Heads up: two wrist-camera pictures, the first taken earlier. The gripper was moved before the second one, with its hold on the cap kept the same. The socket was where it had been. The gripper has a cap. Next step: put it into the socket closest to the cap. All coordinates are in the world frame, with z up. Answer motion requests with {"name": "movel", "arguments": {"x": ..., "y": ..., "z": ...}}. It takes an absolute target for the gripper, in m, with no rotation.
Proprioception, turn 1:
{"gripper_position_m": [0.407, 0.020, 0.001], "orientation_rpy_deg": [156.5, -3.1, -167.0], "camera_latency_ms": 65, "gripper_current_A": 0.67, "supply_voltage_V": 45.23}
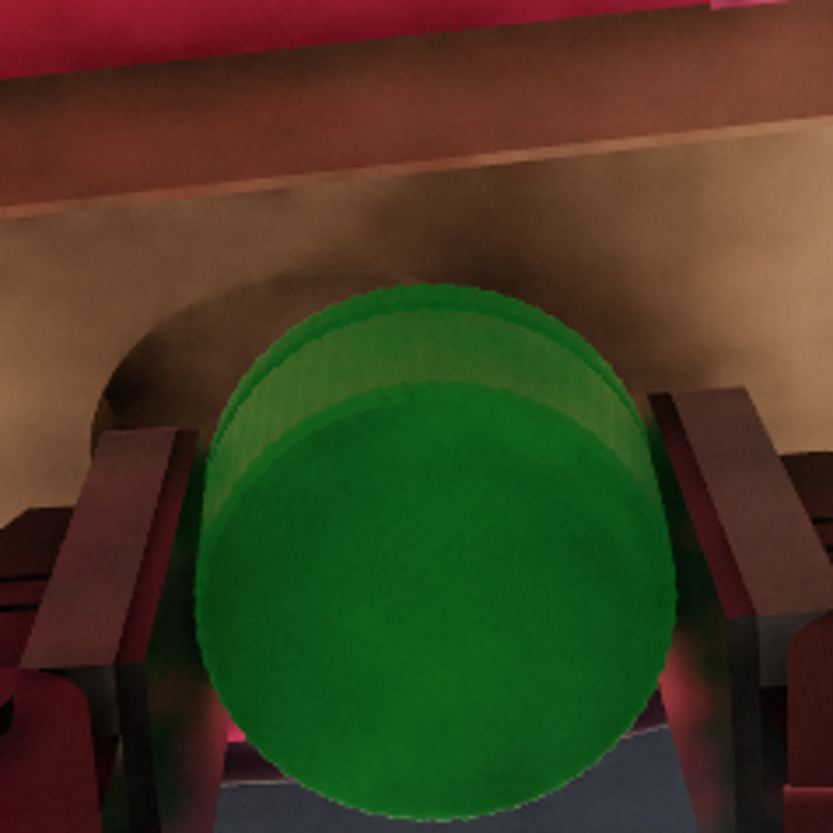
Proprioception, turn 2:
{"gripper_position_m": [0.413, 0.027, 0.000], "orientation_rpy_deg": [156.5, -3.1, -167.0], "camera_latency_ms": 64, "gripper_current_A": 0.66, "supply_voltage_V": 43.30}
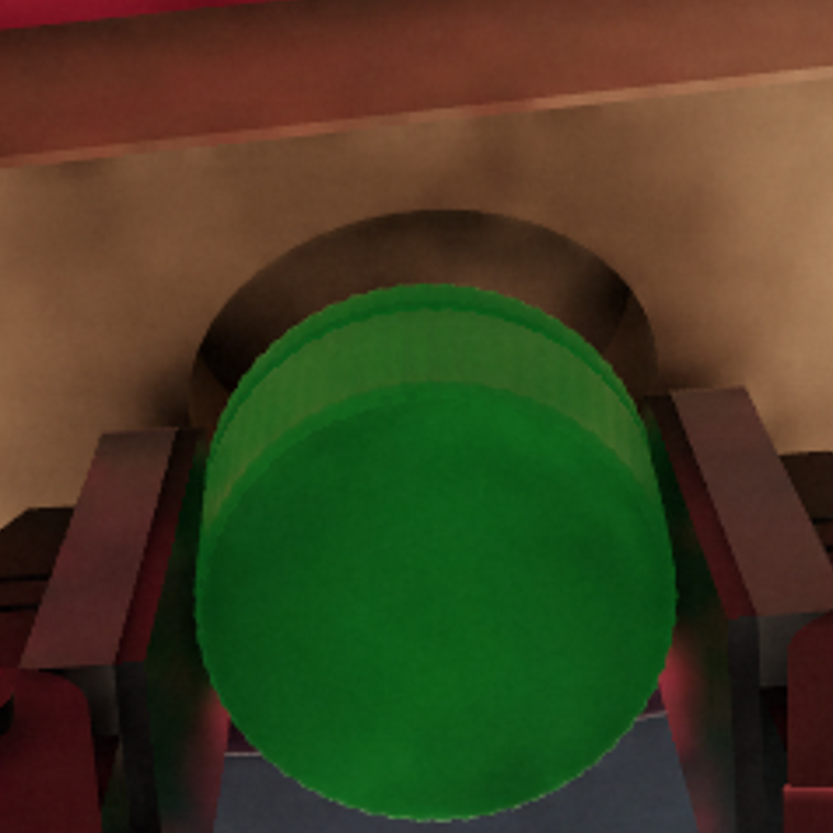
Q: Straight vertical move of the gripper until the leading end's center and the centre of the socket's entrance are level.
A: {"name": "movel", "arguments": {"x": 0.413, "y": 0.027, "z": -0.005}}

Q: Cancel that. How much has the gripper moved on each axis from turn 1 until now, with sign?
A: [0.006, 0.007, -0.001]

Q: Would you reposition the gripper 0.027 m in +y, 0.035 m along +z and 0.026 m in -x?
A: {"name": "movel", "arguments": {"x": 0.387, "y": 0.054, "z": 0.035}}
